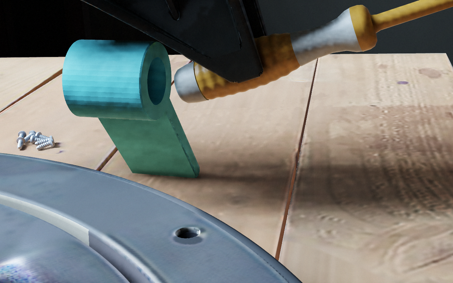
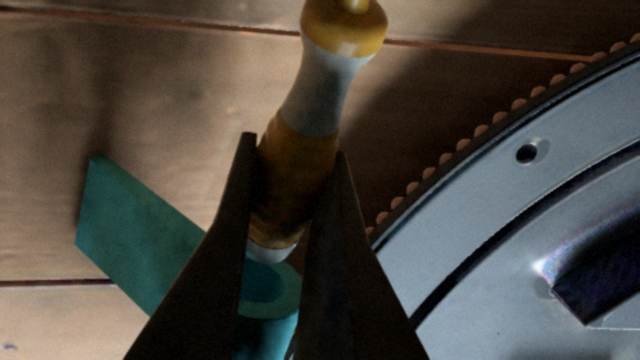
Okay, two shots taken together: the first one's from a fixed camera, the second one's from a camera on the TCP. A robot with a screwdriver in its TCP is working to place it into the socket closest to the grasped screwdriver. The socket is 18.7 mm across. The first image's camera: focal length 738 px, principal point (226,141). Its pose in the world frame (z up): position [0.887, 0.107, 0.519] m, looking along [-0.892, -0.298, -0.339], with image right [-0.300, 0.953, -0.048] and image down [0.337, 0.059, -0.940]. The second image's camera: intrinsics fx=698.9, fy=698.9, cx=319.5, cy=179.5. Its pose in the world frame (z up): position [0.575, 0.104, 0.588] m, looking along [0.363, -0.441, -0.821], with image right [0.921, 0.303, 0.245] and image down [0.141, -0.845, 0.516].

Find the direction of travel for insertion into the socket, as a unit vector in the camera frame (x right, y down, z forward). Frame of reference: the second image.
[-0.30, 0.84, 0.44]
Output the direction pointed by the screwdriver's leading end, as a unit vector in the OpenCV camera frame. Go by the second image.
[-0.27, 0.65, 0.71]
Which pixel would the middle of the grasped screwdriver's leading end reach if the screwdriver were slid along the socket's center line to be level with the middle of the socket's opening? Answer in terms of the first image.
(156,86)
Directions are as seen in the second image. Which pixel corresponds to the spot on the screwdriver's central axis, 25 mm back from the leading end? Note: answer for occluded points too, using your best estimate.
(285,185)
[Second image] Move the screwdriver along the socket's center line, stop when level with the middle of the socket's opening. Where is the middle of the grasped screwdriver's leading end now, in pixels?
(253,275)
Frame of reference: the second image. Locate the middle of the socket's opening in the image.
(250,279)
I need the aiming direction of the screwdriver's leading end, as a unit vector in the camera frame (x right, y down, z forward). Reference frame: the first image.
[-0.92, 0.27, 0.29]
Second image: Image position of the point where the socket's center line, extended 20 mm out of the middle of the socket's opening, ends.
(271,217)
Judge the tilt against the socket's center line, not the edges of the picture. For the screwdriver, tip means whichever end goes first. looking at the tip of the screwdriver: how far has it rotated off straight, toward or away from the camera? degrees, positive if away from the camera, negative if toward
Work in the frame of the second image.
+19°
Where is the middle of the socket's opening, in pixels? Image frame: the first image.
(156,81)
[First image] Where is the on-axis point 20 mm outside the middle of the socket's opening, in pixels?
(205,82)
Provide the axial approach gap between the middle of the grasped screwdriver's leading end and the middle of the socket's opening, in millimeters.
9.6 mm
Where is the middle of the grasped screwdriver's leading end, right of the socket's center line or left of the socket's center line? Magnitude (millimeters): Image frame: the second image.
right, 0.4 mm
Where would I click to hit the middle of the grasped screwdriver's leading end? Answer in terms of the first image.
(179,87)
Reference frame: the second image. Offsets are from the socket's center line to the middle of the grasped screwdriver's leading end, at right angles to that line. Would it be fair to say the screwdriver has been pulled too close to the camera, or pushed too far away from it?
pushed
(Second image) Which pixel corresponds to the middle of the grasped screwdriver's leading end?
(263,246)
